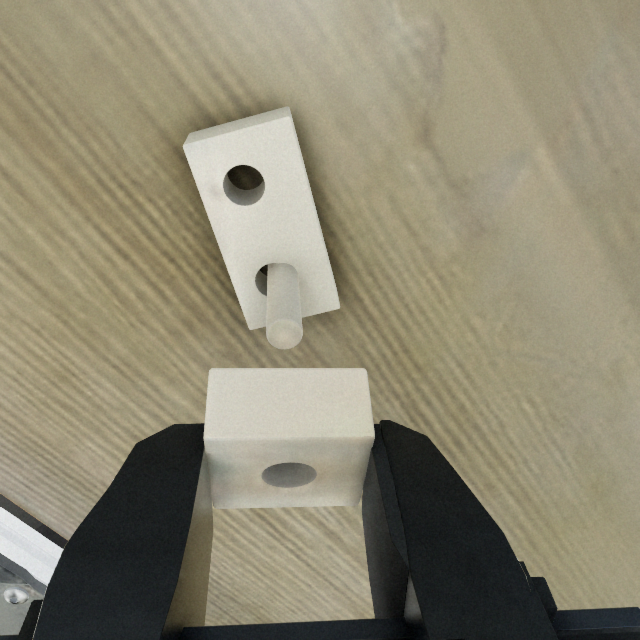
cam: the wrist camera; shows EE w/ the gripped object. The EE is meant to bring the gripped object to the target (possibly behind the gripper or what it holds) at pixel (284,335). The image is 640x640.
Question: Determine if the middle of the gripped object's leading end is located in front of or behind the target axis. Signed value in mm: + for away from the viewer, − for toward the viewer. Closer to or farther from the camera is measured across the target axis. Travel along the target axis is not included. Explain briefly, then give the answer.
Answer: Leading end at (287, 408), target at (284, 335)
Gap along the axis ≈ 30.4 mm
Pushed straight on, it lands at (284, 332)
Its miss has a component of 2.7 px toward the viewer
Scale that way ≈ 3.45 px/mm
Offset = 2.7 / 3.45 = 0.8 mm
=> -0.8
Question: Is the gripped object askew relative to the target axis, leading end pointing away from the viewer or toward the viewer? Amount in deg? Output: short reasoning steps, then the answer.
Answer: Leading end at (287, 408)
10 mm back along its center line: (288, 451)
If it were straight, that would be at (288, 440)
The difference has a component of 13.6 px away from the viewer
At about 3.99 px/mm, that's 13.6 / 3.99 = 3.4 mm
Its rear end leans asin(3.4 / 10) = 20° that way, so its leading end points toward the viewer
=> 20 deg toward
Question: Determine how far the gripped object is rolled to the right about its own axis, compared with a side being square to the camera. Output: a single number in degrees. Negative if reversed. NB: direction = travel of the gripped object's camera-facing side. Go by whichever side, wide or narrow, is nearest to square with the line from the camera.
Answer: +2
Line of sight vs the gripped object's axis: 58 deg
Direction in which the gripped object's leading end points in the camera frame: [-0.05, -0.76, 0.65]
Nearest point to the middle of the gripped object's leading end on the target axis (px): (287, 411)
